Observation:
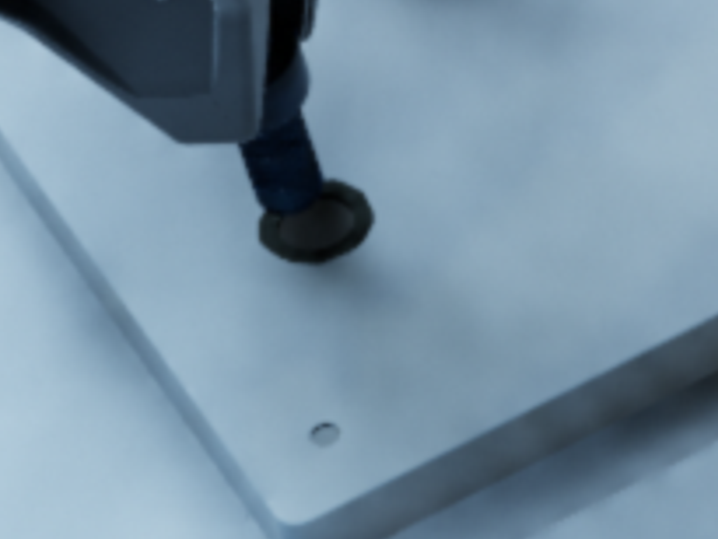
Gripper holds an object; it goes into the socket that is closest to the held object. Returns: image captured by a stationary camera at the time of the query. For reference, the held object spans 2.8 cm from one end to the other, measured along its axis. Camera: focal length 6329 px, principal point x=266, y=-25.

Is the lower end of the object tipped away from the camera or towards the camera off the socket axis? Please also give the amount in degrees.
7.7° away

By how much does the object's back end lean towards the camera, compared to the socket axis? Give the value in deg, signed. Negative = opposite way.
+7.7

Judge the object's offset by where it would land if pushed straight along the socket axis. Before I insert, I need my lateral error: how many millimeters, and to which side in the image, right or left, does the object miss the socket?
2.0 mm, left

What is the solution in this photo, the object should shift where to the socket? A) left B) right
B

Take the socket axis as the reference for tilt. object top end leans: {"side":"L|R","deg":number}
{"side":"L","deg":3.4}

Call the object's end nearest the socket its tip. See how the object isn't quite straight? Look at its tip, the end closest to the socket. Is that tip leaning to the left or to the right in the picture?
Right

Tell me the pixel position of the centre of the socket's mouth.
x=315, y=221

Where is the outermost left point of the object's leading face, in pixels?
x=256, y=198

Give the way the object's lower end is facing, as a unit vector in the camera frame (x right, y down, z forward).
[0.19, 0.59, 0.79]

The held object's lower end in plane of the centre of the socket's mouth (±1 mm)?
No

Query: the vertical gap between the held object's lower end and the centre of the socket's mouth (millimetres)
6.2

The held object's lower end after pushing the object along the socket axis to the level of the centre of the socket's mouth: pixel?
x=298, y=225

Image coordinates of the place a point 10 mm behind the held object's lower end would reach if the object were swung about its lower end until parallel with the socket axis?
x=276, y=129
